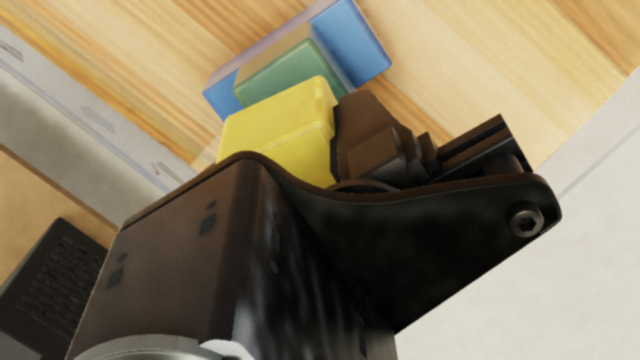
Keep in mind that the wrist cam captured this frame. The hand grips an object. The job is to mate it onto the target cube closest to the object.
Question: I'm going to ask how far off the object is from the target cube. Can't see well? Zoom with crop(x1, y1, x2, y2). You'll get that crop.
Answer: crop(140, 0, 400, 260)
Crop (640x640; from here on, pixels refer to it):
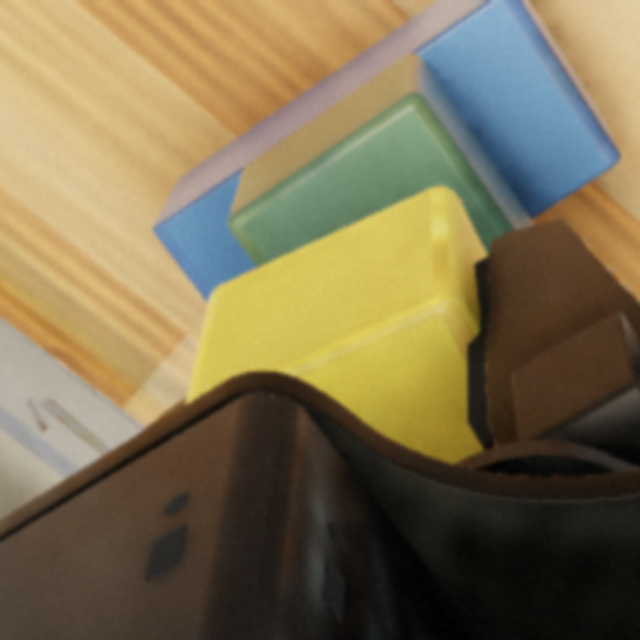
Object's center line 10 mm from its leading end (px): (387, 390)
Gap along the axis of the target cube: 27.3 mm
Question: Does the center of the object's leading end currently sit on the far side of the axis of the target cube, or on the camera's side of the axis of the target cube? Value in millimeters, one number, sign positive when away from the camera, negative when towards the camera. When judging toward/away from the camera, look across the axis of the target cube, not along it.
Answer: 2.3
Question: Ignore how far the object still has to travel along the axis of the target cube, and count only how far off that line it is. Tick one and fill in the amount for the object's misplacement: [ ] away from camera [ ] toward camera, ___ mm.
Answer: Away from camera, 2.3 mm
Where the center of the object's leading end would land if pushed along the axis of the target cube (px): (388, 275)
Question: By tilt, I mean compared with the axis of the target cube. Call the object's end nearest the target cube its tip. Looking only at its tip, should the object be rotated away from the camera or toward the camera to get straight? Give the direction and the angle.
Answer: Away from the camera, 8°
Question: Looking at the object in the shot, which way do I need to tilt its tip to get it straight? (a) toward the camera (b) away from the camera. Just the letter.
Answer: b
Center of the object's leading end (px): (387, 347)
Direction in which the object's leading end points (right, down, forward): [-0.02, -0.50, 0.87]
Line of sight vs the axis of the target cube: 16°
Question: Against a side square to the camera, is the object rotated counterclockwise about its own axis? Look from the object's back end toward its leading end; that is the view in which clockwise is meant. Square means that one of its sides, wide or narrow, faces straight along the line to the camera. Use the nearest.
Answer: Yes
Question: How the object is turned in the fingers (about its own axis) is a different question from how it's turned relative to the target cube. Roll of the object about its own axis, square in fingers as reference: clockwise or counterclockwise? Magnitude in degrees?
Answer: 7° clockwise
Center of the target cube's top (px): (390, 257)
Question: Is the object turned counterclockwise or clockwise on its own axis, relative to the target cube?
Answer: Clockwise
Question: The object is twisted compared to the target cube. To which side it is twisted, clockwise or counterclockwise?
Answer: Clockwise
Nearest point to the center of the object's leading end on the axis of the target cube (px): (389, 327)
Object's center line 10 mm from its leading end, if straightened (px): (387, 378)
